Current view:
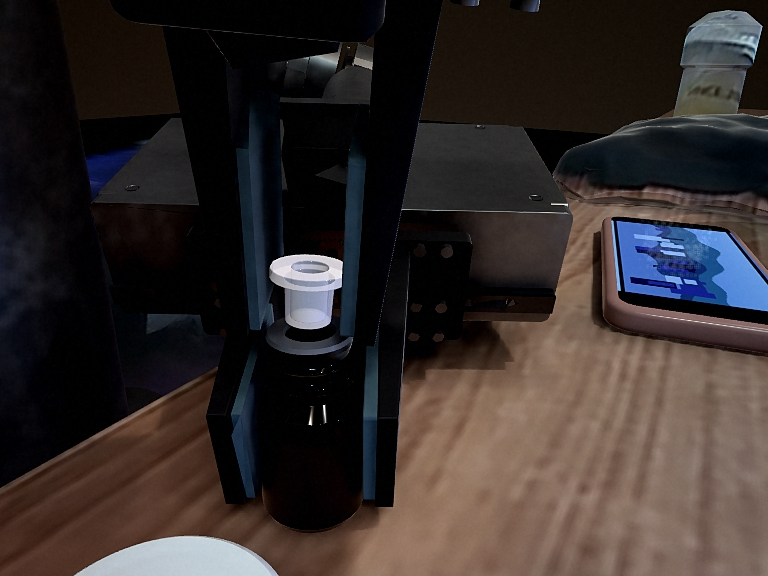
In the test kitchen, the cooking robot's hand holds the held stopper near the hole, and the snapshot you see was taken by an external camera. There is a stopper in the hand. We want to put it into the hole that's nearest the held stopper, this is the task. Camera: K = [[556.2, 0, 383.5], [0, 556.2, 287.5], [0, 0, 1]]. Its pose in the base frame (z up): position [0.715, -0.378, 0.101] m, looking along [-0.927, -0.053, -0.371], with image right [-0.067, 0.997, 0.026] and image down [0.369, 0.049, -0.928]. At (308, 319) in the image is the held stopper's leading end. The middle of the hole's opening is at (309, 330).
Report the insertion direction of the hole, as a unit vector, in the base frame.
[0.00, 0.00, -1.00]
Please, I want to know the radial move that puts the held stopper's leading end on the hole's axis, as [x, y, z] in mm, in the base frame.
[1.7, 0.7, 0.0]
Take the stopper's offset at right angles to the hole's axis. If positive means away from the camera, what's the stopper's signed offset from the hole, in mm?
+2 mm
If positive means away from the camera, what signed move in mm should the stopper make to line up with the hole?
-2 mm
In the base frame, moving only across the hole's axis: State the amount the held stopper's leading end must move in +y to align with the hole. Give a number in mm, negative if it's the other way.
1
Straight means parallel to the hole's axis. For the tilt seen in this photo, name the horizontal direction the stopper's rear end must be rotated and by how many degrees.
Left, 3°
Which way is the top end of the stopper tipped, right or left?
It's tipped right.
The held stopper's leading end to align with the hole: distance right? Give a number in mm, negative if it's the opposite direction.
0
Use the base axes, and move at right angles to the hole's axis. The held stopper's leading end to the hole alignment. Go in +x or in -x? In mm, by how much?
2 mm +x
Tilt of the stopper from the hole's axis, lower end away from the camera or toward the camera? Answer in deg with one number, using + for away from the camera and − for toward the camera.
0
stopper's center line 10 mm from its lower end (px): (309, 277)
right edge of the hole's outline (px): (335, 329)
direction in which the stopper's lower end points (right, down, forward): [-0.08, 0.93, 0.36]
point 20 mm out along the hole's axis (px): (307, 242)
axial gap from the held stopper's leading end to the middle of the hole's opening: 2 mm
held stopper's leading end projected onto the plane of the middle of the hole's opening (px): (308, 326)
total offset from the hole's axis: 2 mm
